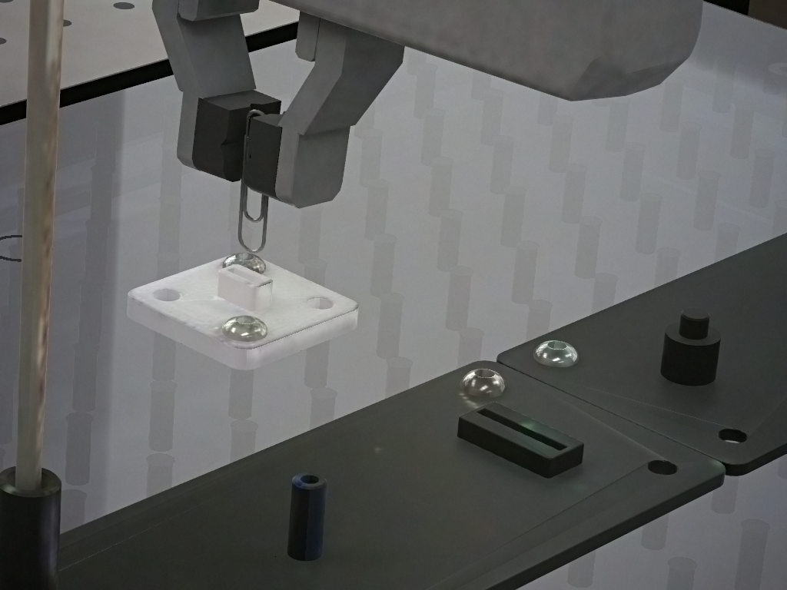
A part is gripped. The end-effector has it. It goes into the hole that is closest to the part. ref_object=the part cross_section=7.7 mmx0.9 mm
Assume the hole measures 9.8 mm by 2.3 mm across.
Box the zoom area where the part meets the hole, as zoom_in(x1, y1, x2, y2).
zoom_in(160, 170, 310, 320)
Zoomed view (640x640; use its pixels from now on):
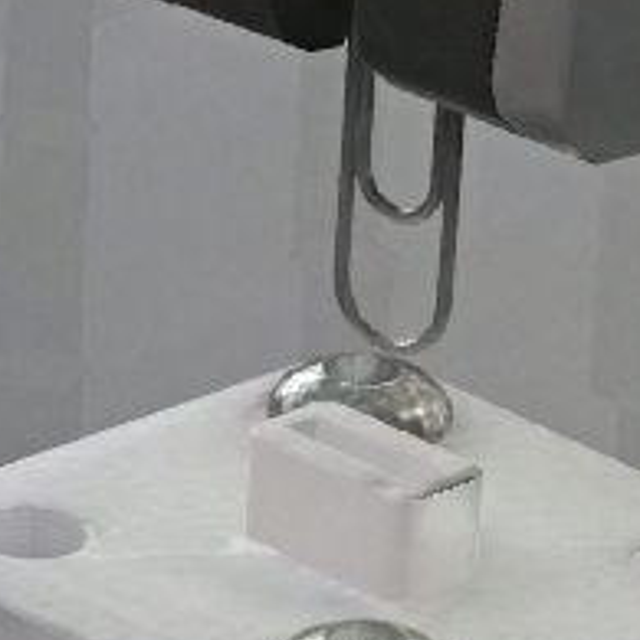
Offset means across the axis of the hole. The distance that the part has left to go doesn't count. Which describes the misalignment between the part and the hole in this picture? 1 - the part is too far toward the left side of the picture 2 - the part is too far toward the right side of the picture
2
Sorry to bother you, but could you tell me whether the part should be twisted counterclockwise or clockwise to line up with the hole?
Clockwise
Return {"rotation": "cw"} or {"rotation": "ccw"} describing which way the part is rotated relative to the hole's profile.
{"rotation": "ccw"}
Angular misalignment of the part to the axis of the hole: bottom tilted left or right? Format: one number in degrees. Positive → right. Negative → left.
0
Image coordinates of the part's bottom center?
(388, 355)
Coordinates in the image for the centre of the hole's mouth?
(365, 449)
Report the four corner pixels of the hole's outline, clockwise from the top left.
(286, 425), (316, 415), (445, 473), (415, 484)
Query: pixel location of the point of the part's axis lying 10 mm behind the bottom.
(399, 182)
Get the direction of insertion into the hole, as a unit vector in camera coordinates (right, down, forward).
[-0.08, 0.91, 0.41]
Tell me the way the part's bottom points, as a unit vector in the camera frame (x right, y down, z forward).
[-0.08, 0.92, 0.38]
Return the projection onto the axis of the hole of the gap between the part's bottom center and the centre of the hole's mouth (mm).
5.6 mm
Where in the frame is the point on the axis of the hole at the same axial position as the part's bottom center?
(371, 355)
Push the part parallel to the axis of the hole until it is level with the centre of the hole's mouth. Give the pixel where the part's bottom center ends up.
(382, 449)
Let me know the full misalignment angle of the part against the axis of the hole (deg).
2°
